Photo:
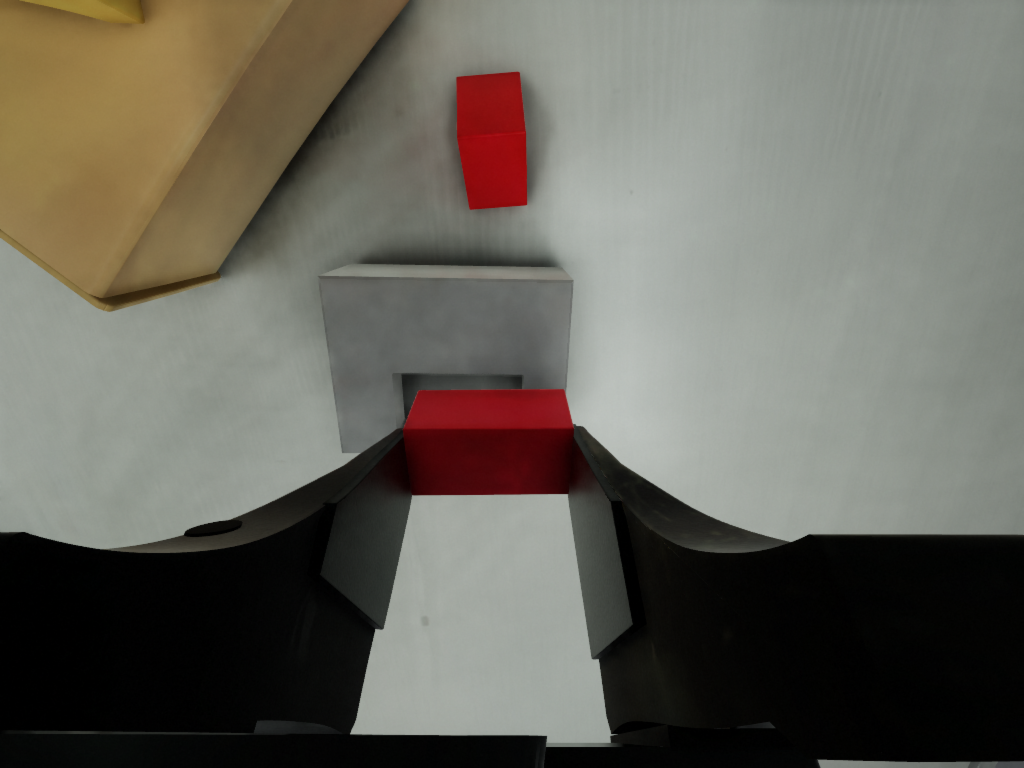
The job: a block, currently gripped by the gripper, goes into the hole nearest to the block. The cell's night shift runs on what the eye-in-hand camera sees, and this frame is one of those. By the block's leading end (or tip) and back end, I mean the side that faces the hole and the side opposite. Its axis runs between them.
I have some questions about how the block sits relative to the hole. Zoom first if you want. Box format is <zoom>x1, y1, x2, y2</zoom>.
<zoom>330, 250, 640, 560</zoom>
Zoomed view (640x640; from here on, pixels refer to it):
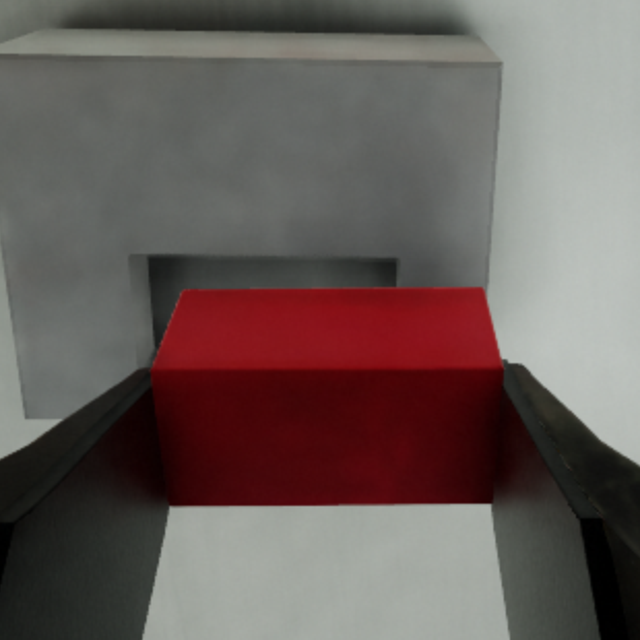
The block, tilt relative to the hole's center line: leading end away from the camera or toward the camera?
toward
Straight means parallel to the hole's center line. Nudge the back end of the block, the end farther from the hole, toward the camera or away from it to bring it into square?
Toward the camera
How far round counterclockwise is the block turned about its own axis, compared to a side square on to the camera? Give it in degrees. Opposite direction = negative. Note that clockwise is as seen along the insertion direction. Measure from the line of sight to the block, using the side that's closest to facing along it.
5
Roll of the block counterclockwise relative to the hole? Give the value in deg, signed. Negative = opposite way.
1
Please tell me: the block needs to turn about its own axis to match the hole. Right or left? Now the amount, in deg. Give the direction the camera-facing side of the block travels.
right, 1°
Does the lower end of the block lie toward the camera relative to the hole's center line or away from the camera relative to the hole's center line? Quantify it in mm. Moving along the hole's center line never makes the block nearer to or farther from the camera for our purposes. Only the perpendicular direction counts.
toward, 8.9 mm
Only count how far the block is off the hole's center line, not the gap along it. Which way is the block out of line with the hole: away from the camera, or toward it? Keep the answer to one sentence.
It is out of line toward the camera.
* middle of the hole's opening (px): (266, 321)
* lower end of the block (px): (335, 351)
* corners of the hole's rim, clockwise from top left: (127, 253), (400, 257), (396, 384), (138, 381)
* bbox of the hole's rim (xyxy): [127, 253, 400, 384]
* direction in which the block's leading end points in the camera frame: [-0.01, -0.45, 0.90]
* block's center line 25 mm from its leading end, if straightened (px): (329, 426)
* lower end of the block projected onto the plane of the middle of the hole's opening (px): (339, 291)
